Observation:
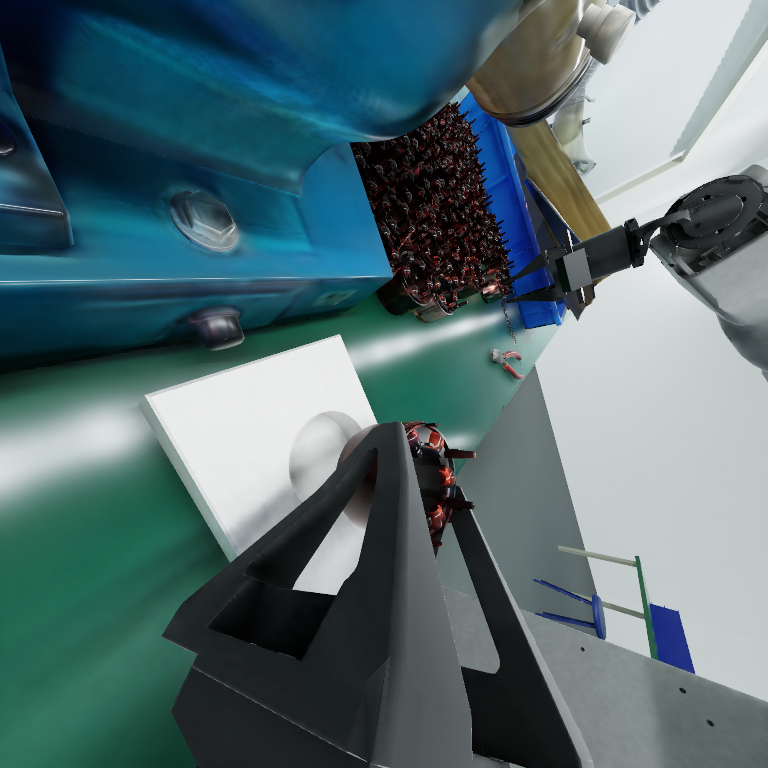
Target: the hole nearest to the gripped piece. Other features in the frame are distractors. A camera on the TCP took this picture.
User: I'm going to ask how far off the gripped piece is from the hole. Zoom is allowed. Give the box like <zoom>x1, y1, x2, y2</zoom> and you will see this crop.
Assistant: <zoom>210, 280, 500, 570</zoom>
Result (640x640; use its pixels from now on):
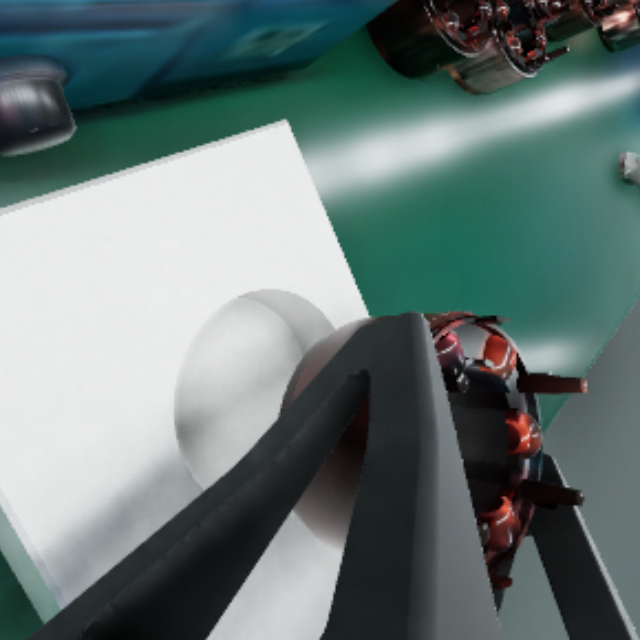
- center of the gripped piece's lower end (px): (360, 428)
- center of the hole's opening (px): (274, 394)
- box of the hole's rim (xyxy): [173, 289, 350, 510]
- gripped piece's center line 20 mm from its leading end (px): (428, 435)
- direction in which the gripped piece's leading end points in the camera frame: [-0.72, 0.16, 0.67]
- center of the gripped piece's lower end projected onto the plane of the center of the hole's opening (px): (309, 423)

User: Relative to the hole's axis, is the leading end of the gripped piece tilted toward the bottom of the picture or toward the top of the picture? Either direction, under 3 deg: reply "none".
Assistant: none

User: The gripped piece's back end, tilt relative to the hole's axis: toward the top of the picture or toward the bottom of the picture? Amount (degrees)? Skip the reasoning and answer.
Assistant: 1 deg down

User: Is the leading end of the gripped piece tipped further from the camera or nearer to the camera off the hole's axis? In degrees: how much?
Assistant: 0 deg

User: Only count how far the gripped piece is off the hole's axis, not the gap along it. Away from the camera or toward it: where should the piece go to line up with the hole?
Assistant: Toward it

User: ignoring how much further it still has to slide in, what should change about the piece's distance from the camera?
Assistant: make it closer
